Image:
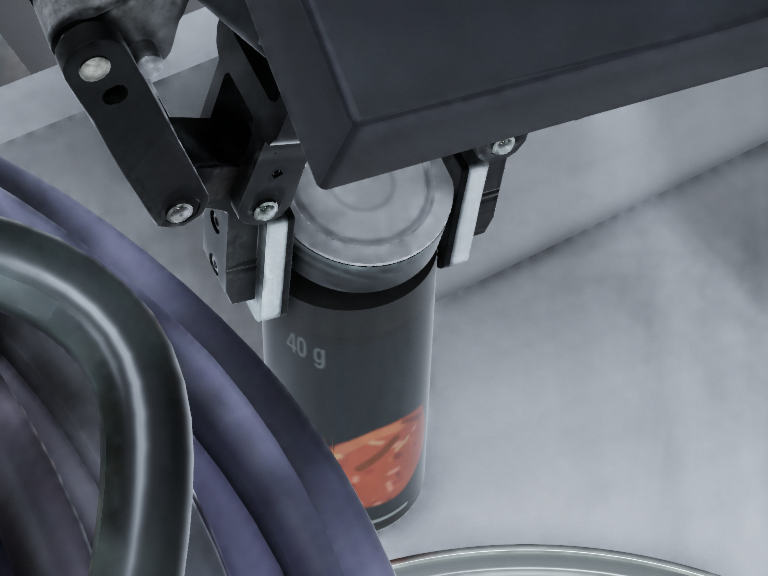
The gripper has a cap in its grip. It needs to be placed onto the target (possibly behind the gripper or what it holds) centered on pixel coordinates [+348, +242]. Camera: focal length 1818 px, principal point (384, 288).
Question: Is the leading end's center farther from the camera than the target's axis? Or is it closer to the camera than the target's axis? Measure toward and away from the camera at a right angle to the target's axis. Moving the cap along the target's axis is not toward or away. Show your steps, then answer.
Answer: Leading end at (352, 211), target at (348, 242)
Gap along the axis ≈ 8.6 mm
Pushed straight on, it lands at (352, 238)
Its miss has a component of 4.2 px farther from the camera
Scale that way ≈ 3.29 px/mm
Offset = 4.2 / 3.29 = 1.3 mm
Answer: Farther
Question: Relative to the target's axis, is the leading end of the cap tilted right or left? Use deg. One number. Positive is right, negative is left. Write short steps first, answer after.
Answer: Leading end at (352, 211)
10 mm back along its center line: (359, 188)
If it were straight, that would be at (353, 179)
The difference has a component of 6.6 px right
At about 4.65 px/mm, that's 6.6 / 4.65 = 1.4 mm
Its tail end leans asin(1.4 / 10) = 8° that way, so its leading end points left
Answer: -8
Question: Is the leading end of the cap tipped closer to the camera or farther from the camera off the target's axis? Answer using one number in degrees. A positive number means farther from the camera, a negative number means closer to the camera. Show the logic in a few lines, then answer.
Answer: If it were straight, the cap would be seen about 44° from end-on
It's seen about 31° from end-on
Its tail end leans 44 - 31 = 13° closer to the camera, so its leading end points farther from the camera
Answer: 13
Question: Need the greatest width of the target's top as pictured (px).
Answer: 179 px
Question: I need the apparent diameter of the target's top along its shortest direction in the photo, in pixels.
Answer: 131 px
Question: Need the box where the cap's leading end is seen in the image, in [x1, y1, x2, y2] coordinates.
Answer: [262, 133, 442, 292]
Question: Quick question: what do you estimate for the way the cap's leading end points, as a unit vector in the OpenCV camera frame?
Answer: [-0.16, 0.46, 0.87]
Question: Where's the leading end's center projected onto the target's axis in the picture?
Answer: (348, 215)
